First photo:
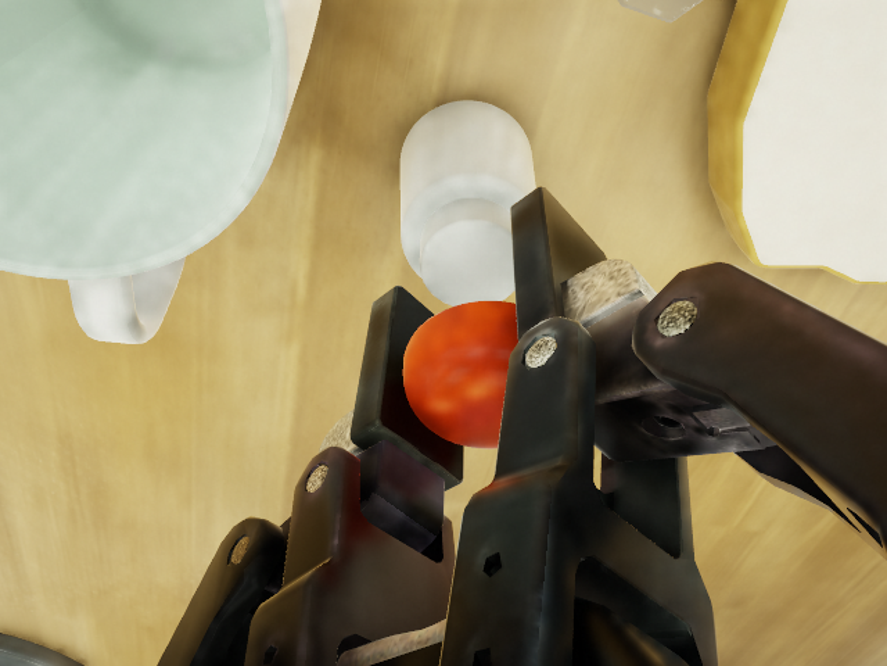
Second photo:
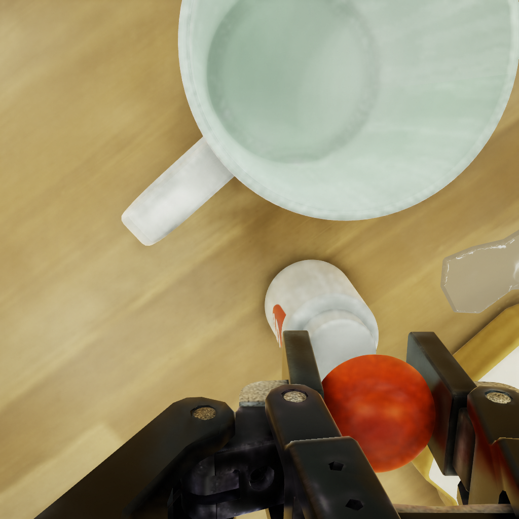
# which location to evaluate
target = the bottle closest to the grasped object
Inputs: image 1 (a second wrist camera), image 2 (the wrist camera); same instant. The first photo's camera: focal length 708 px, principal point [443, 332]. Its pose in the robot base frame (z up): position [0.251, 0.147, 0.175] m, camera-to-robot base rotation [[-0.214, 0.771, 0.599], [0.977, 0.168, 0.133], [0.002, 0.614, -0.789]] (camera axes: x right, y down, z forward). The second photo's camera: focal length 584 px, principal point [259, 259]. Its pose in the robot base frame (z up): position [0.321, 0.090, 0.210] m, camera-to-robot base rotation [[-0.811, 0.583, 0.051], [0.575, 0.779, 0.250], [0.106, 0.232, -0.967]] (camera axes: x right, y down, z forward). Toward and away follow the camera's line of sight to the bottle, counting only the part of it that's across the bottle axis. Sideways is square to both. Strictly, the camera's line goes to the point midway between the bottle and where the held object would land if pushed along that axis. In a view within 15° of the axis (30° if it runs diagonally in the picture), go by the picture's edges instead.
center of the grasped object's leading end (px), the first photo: [488, 362]
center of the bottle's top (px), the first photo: [472, 267]
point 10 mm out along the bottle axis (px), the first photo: [474, 295]
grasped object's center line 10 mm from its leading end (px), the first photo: [489, 406]
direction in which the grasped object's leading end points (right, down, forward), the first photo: [0.03, -0.69, 0.73]
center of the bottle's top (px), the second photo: [341, 354]
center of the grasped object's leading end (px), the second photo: [371, 407]
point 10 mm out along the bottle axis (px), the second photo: [349, 368]
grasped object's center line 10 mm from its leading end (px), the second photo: [379, 429]
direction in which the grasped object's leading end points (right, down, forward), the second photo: [-0.02, -0.28, 0.96]
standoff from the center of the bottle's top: 0.029 m
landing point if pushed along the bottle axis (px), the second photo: [342, 360]
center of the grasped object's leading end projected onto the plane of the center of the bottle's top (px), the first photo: [481, 272]
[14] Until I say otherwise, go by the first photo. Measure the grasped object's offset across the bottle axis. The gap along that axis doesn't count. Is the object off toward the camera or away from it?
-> away
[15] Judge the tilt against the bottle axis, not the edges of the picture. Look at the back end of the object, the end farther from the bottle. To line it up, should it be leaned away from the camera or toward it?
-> Toward it
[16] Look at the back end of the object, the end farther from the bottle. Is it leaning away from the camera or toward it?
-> Away
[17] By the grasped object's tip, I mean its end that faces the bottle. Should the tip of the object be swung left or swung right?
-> It should be swung left.
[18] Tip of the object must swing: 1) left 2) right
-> 1
